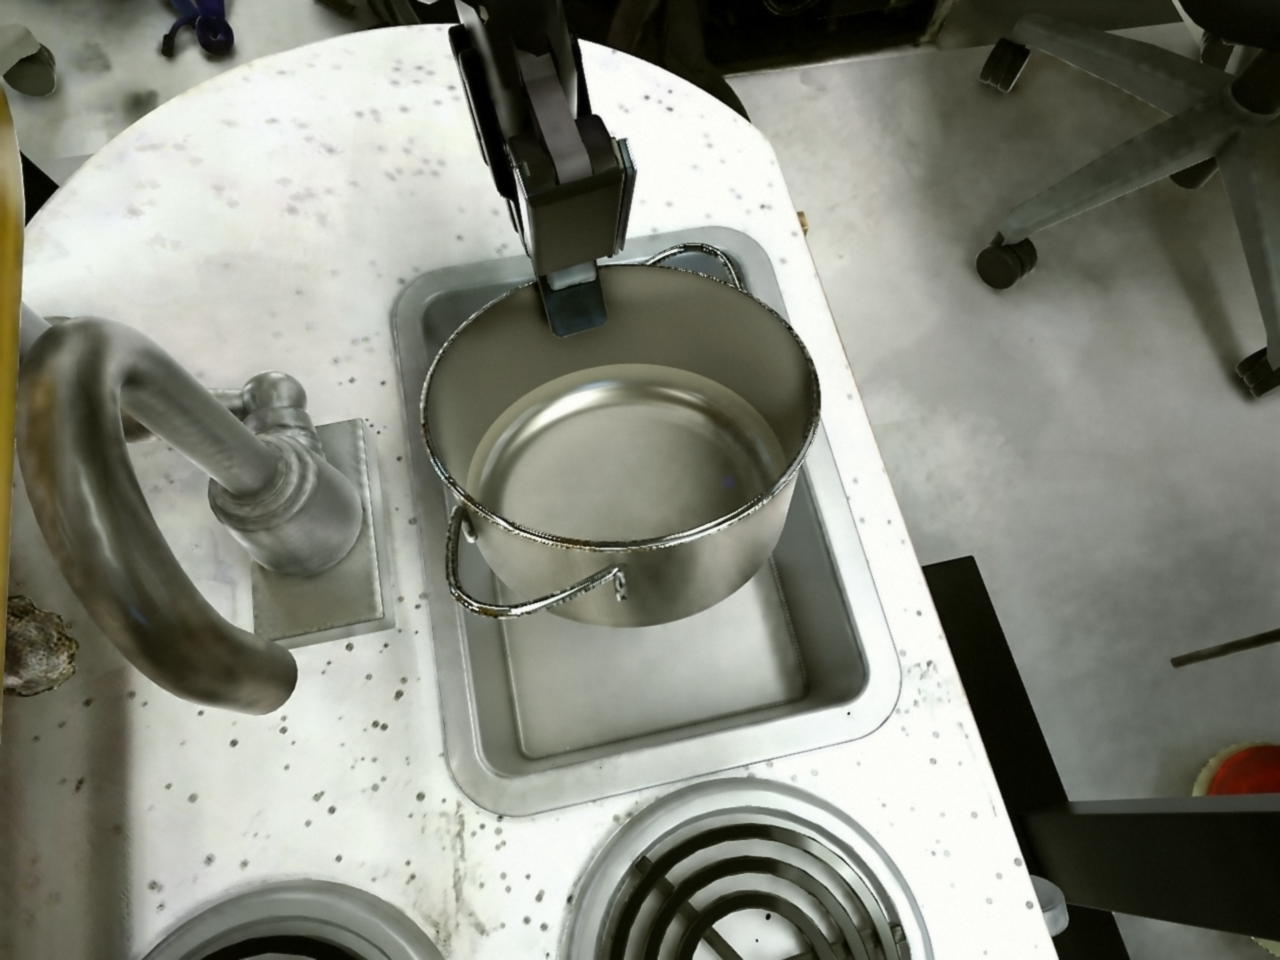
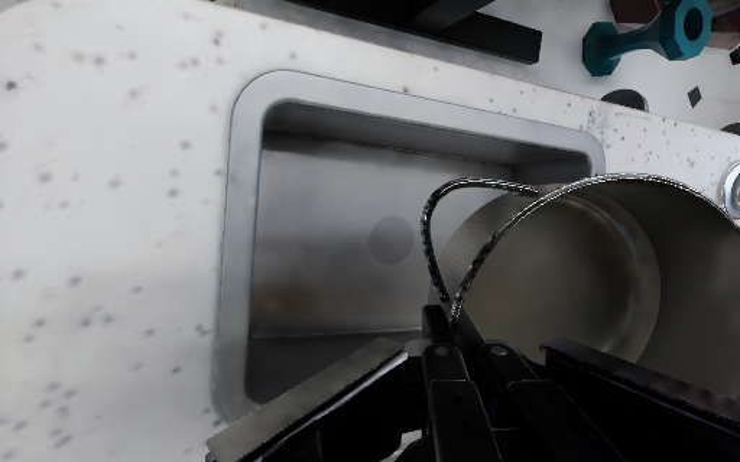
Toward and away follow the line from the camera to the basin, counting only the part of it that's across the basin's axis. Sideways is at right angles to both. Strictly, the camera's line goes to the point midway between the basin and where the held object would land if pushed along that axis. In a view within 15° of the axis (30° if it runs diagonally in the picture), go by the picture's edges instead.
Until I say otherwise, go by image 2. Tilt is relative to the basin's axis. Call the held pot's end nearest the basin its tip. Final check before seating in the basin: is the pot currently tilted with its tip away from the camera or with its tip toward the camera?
It is tilted with its tip 17° away from the camera.
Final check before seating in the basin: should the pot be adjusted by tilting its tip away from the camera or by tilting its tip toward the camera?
It should be adjusted by tilting its tip 17° toward the camera.
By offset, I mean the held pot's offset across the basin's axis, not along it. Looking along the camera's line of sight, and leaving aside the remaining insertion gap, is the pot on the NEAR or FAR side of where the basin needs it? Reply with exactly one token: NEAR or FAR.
FAR
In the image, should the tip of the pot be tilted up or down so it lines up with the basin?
down
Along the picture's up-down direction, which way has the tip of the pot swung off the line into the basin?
Upward
